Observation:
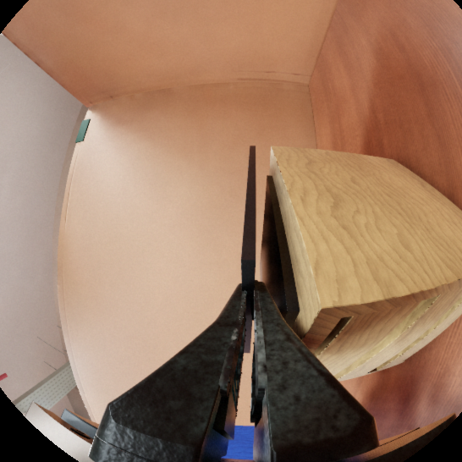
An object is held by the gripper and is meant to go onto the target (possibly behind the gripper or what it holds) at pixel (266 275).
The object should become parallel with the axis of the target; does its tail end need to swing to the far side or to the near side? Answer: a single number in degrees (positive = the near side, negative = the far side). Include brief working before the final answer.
If it were straight, the object would be seen about 88° from end-on
It's seen about 90° from end-on
Its tail end leans 90 - 88 = 2° to the far side, so its leading end points to the near side
Answer: 2
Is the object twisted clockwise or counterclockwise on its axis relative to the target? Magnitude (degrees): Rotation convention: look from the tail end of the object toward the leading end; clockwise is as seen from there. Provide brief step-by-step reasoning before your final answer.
Across its leading end, its midline runs from (252, 287) to (255, 176)
Matched to the target, that would run from (252, 289) to (255, 175)
So it's rolled about 2° clockwise
Answer: clockwise, 2°
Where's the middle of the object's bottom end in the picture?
(254, 245)
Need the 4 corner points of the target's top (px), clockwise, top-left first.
(266, 174), (287, 311), (261, 375), (259, 264)
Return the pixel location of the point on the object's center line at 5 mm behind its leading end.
(247, 245)
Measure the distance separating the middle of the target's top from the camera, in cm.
16.4 cm
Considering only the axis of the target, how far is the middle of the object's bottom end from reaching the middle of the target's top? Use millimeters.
10.5 mm
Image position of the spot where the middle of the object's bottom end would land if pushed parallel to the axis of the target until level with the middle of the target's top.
(268, 245)
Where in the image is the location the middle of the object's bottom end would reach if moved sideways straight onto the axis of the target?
(252, 275)
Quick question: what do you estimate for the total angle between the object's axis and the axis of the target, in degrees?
2°
